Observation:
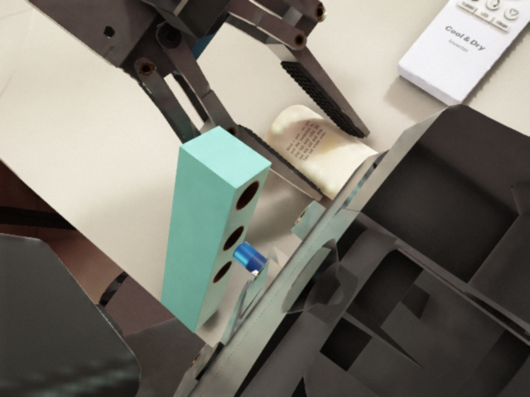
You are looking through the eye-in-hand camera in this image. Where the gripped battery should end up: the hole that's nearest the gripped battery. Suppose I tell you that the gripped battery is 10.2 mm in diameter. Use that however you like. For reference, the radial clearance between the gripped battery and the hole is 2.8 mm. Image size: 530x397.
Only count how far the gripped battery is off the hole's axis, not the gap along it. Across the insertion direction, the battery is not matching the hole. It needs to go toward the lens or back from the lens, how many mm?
Back from the lens, 7 mm.
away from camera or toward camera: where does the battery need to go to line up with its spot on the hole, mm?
away from camera, 7 mm
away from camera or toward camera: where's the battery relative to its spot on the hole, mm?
toward camera, 7 mm
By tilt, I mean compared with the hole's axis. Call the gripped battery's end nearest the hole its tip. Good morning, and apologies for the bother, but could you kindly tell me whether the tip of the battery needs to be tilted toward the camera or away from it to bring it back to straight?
Toward
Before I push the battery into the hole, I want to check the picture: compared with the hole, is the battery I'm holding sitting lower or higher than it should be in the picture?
lower
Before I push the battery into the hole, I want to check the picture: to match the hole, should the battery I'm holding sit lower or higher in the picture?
higher
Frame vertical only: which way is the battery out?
Toward the bottom
